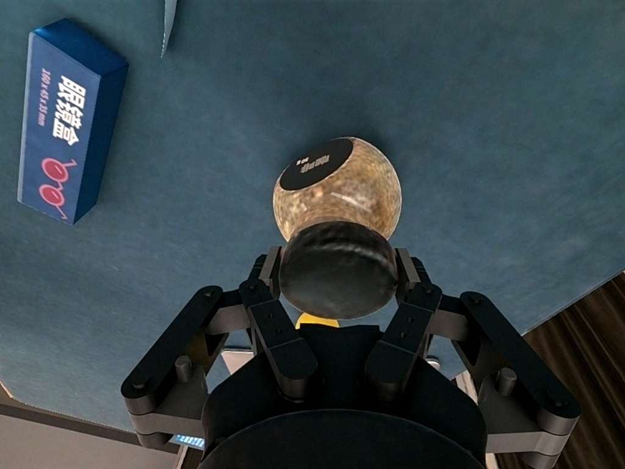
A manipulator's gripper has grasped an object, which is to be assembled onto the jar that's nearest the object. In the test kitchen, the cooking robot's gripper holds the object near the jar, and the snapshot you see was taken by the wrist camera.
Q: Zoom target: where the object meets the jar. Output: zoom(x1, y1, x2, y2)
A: zoom(260, 130, 450, 320)
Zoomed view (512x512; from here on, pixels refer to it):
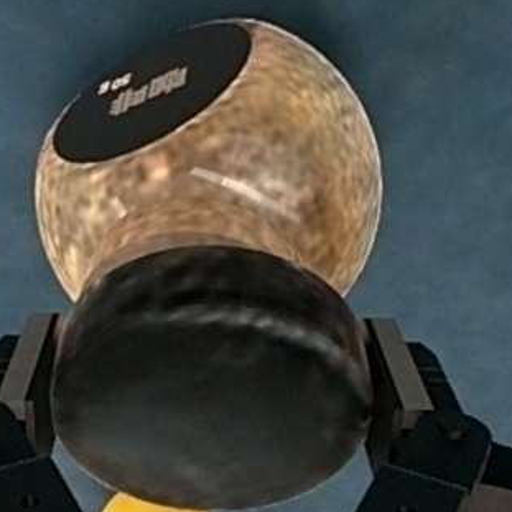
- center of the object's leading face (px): x=209, y=362
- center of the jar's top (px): x=193, y=325
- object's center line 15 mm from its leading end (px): x=209, y=416
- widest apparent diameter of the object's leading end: 306 px
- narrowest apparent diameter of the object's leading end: 211 px
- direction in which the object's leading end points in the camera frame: [0.05, -0.66, 0.75]
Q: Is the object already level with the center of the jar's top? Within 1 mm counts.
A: no
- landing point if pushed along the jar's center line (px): x=212, y=313
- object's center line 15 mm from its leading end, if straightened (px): x=205, y=415
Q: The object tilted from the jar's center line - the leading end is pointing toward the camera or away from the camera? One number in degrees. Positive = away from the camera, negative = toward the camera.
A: -1
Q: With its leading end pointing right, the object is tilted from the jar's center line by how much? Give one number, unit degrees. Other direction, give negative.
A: -3
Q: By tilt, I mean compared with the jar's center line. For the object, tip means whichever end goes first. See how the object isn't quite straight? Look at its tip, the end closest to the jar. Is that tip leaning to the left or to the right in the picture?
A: Left
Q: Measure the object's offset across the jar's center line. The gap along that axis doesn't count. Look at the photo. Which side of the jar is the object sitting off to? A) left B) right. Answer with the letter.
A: B
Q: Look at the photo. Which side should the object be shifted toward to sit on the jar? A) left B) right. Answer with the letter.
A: A
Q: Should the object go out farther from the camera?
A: Yes
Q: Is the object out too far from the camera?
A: No
